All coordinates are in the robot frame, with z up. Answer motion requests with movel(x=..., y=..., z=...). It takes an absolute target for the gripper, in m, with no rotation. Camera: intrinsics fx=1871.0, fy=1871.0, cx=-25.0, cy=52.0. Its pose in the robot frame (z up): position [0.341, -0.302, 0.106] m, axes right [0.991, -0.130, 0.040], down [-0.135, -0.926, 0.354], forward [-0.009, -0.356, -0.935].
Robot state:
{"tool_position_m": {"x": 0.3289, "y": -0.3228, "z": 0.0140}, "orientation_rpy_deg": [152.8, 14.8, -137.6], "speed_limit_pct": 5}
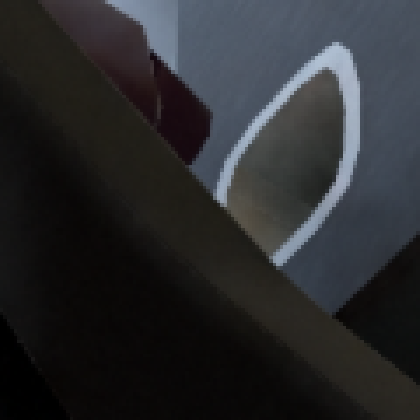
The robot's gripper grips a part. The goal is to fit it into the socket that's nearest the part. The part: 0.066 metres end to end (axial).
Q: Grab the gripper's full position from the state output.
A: {"x": 0.3289, "y": -0.3228, "z": 0.0140}

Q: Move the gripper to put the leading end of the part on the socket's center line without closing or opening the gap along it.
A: movel(x=0.3294, y=-0.3221, z=0.0113)
